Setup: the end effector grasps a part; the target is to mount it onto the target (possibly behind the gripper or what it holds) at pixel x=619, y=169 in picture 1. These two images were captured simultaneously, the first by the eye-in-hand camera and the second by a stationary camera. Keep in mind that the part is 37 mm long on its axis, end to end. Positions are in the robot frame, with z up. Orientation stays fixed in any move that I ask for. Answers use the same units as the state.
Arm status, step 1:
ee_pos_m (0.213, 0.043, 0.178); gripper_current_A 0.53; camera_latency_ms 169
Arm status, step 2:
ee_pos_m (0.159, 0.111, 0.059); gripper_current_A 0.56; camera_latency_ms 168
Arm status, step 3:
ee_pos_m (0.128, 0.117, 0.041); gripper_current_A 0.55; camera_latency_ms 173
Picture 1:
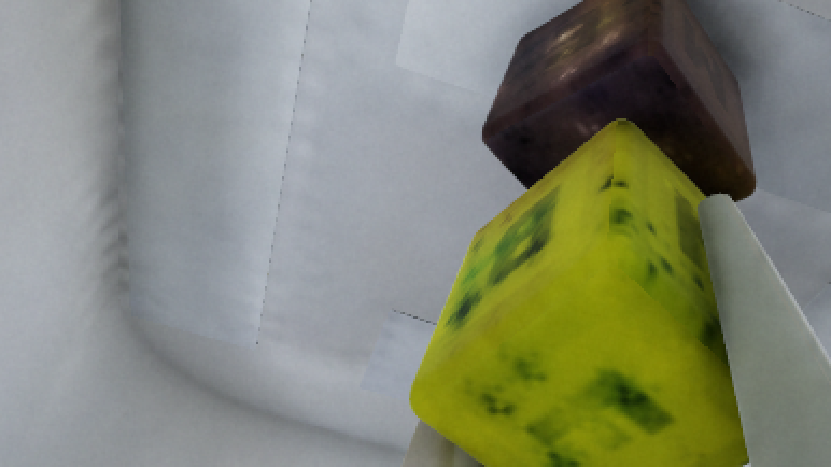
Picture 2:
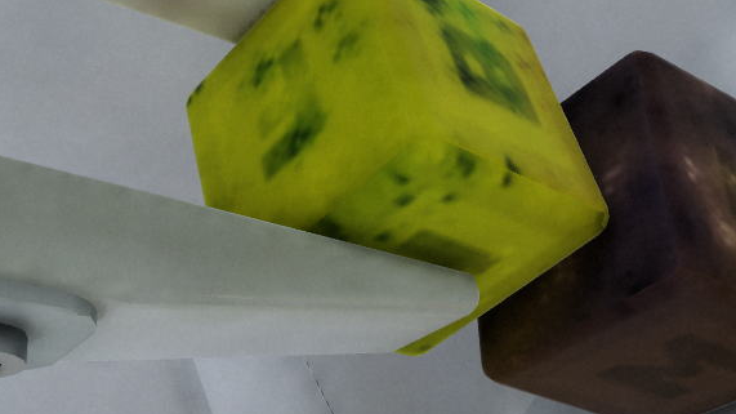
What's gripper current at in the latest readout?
0.55 A
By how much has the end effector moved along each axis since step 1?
(-0.085, 0.074, -0.137)
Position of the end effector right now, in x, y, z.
(0.128, 0.117, 0.041)
